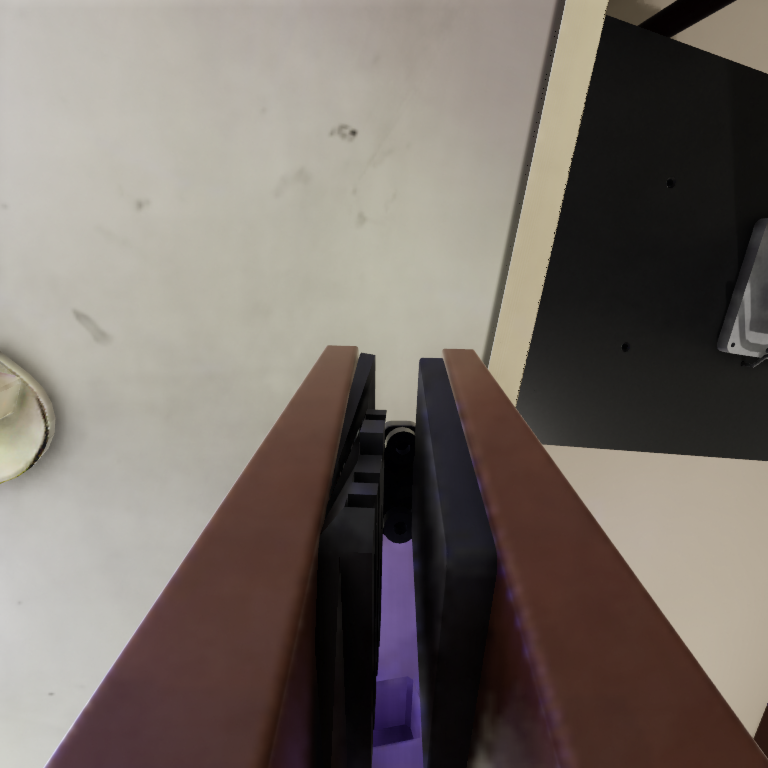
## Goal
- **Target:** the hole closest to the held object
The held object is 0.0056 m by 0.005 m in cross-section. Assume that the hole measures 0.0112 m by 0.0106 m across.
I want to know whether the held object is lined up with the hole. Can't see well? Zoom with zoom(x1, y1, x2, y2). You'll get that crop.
zoom(90, 280, 560, 750)
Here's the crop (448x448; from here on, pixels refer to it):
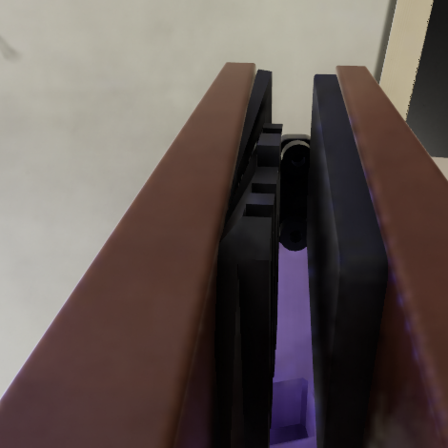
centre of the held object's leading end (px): (293,243)
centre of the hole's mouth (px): (283,409)
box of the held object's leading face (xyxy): [275, 235, 311, 252]
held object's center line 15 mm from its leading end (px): (296,152)
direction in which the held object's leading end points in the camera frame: [-0.03, 0.98, 0.20]
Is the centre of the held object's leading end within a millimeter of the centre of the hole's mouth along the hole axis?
no
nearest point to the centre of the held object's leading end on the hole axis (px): (289,256)
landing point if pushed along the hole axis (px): (287,391)
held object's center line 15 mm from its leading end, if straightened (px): (297,153)
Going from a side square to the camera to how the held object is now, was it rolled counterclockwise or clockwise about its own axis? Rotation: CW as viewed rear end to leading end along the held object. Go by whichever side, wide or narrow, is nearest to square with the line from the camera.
counterclockwise
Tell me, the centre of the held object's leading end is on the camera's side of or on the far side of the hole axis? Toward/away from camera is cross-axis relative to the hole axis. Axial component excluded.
far side
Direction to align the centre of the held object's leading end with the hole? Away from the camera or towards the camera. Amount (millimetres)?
towards, 4 mm
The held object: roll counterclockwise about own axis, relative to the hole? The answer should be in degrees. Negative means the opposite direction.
-9
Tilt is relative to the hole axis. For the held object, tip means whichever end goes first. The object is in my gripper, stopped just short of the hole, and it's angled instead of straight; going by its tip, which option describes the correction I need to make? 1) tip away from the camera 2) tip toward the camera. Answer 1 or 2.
1
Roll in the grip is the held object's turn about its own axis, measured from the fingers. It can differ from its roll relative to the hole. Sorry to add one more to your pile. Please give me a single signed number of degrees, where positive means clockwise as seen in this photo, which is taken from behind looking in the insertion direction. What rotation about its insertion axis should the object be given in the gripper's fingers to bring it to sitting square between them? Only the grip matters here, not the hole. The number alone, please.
5
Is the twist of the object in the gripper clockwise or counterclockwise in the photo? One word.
counterclockwise
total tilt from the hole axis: 3°
